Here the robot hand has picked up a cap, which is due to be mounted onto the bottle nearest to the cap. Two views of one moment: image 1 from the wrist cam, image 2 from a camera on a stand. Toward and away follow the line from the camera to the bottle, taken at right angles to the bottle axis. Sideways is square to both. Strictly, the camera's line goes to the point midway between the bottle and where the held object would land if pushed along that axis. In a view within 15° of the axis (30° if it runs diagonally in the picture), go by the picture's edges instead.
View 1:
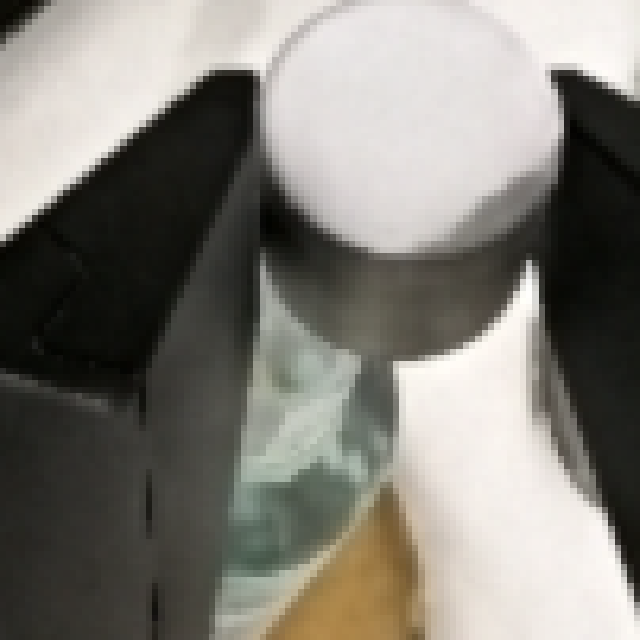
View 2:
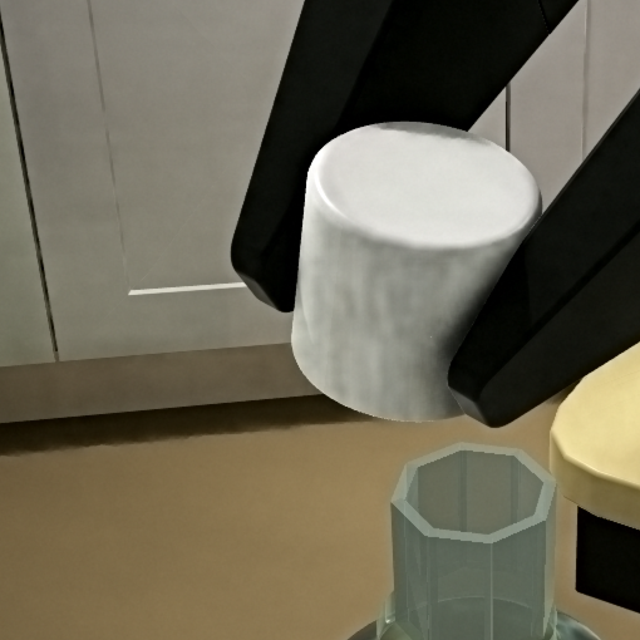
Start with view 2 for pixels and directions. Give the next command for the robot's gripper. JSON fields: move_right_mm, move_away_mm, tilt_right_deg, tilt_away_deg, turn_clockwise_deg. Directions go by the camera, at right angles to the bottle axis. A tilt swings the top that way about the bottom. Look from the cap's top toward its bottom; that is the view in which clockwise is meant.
{"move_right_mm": 6.9, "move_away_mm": -2.8, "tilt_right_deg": -7, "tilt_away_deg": 6, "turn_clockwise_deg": 0}

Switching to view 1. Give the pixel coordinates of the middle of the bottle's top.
(283, 317)

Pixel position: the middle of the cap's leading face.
(393, 231)

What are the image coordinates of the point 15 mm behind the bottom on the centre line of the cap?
(404, 151)

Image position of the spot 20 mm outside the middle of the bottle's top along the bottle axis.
(318, 233)

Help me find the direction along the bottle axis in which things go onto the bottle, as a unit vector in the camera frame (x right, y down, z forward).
[-0.16, 0.54, 0.83]

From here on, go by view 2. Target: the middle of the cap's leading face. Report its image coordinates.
(405, 349)

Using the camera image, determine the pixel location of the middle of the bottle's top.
(474, 490)

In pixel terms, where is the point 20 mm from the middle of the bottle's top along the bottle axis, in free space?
(473, 336)

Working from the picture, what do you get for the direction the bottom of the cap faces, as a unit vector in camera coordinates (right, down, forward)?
[-0.23, 0.75, 0.62]

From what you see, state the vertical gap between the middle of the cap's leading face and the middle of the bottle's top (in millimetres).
16.7

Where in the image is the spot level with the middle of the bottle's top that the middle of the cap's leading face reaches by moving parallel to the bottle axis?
(410, 476)

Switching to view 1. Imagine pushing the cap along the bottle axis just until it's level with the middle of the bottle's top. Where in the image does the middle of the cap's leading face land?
(355, 300)
